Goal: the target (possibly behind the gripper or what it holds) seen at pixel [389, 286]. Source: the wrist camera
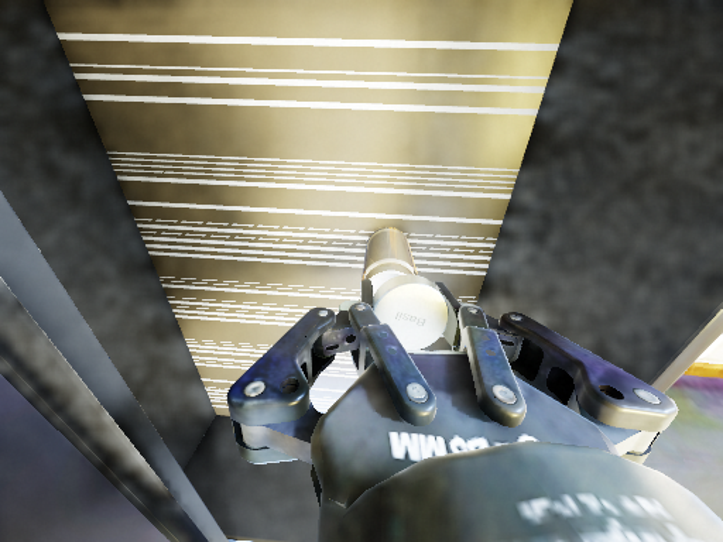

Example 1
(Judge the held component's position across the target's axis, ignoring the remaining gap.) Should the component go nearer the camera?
No
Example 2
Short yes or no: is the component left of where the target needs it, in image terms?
No
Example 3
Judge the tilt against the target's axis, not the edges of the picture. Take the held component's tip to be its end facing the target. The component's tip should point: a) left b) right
b
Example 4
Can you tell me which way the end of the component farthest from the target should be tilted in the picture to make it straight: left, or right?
Left
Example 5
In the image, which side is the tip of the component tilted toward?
Left
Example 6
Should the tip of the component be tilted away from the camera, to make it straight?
No
